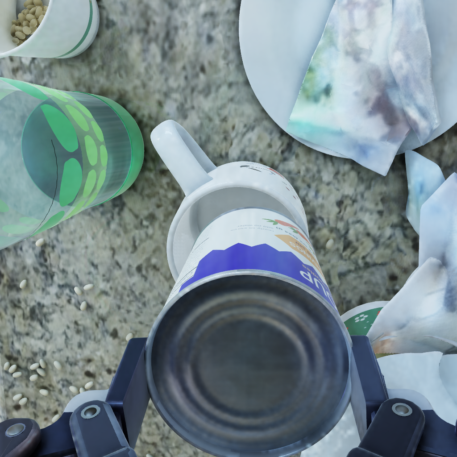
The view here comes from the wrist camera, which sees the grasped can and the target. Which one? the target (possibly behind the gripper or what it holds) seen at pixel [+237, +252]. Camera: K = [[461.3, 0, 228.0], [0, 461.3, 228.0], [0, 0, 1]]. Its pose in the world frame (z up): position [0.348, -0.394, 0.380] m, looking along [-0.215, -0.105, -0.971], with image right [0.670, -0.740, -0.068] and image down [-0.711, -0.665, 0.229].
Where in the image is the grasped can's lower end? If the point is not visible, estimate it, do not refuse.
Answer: (252, 268)
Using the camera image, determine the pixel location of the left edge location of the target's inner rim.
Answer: (171, 245)
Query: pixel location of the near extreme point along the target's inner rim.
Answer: (244, 186)
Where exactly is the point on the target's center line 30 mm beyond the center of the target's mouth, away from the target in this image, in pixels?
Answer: (234, 267)
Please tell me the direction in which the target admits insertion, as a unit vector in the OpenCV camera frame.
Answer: [0.07, -0.23, 0.97]
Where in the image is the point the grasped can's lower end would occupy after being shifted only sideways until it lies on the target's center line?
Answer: (236, 259)
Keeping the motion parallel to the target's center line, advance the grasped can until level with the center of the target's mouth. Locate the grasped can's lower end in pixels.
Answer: (252, 262)
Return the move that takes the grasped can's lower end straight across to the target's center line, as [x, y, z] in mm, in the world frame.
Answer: [-2.1, 10.9, 0.0]
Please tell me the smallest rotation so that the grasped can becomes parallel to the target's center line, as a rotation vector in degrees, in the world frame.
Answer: [-1, 0, 0]
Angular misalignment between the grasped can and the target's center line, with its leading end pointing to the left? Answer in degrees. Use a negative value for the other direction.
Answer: 0
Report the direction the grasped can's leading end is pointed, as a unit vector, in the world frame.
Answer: [0.00, 0.01, -1.00]
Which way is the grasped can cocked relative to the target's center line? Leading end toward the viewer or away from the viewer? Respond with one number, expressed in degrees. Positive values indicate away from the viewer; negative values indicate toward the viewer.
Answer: -1
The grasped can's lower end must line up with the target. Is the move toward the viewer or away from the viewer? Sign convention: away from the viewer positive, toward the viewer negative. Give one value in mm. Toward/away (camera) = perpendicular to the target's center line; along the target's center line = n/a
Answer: -4.8
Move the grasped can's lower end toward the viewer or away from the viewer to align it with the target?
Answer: Toward
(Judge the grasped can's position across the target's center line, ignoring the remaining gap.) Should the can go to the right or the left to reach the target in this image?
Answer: The left
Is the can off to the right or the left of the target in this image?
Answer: The right
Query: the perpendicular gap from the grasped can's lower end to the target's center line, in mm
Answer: 11.1
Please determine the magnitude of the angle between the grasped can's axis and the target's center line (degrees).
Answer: 1
